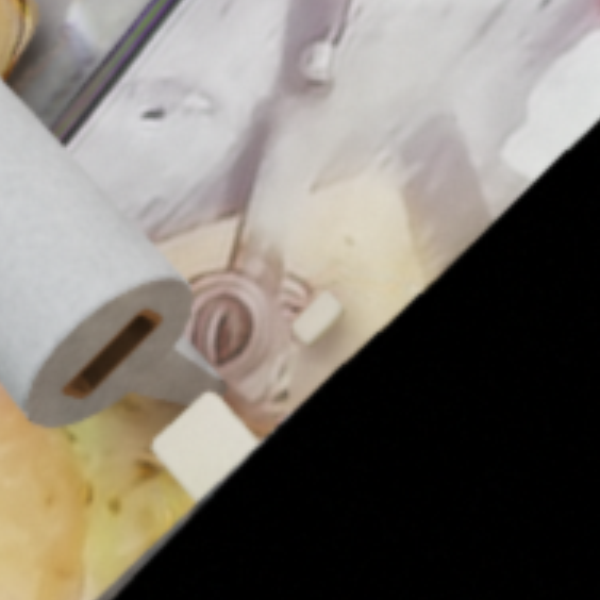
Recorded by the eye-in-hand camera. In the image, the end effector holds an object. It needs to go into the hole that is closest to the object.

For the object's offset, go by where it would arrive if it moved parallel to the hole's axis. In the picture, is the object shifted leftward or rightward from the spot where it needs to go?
It's shifted rightward.

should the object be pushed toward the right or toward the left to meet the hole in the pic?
toward the left
